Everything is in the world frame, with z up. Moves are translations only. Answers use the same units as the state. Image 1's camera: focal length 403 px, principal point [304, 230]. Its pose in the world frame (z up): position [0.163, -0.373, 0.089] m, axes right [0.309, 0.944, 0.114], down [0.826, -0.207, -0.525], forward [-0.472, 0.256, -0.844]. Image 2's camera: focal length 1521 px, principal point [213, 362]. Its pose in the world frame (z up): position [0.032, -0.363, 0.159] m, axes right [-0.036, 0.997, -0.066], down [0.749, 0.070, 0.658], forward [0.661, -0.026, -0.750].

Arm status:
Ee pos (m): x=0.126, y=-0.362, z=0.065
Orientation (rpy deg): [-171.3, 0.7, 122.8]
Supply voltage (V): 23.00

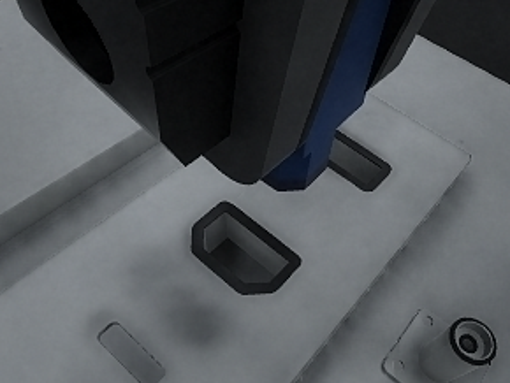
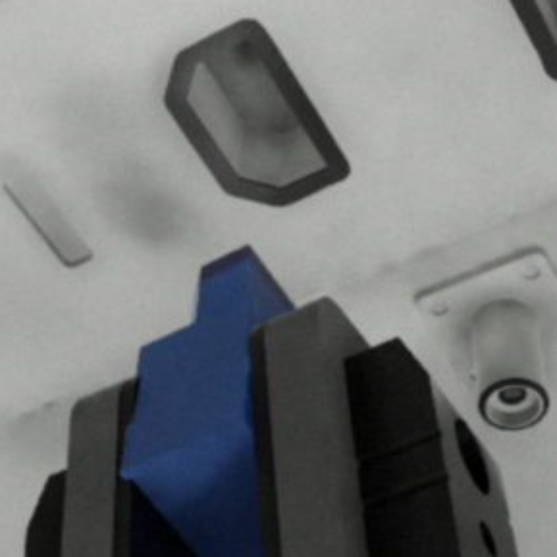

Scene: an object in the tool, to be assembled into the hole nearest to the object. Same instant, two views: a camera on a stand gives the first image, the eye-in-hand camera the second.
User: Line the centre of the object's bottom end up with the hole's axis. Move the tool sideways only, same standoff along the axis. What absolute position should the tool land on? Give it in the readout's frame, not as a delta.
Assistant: x=0.124, y=-0.365, z=0.065
